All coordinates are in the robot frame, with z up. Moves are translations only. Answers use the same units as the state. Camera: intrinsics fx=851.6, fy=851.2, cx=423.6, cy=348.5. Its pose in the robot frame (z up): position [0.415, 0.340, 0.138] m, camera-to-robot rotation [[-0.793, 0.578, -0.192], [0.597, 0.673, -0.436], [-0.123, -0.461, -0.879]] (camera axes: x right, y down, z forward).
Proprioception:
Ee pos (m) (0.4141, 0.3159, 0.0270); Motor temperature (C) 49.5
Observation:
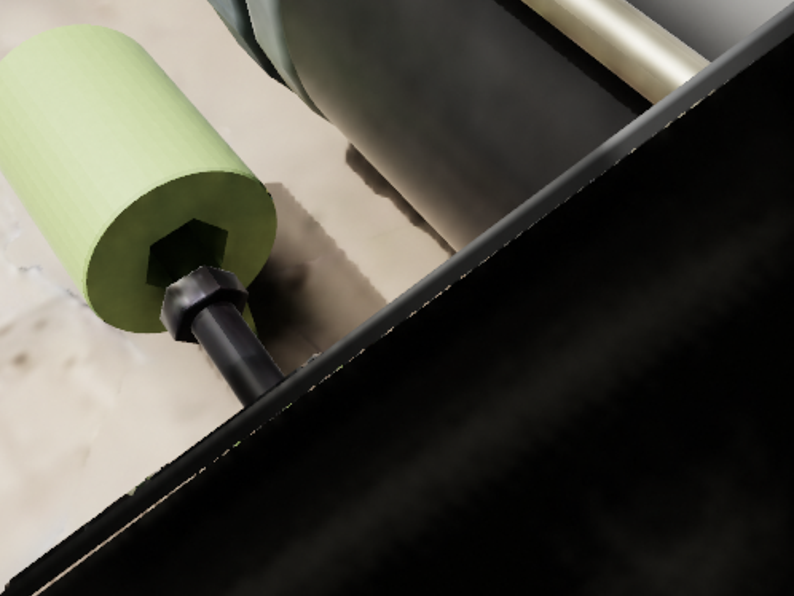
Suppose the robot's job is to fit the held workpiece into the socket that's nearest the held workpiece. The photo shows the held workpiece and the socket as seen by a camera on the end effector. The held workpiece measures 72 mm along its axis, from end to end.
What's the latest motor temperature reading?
49.5 C
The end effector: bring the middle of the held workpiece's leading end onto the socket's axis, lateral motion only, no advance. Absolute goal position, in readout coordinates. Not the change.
(0.4119, 0.3159, 0.0307)
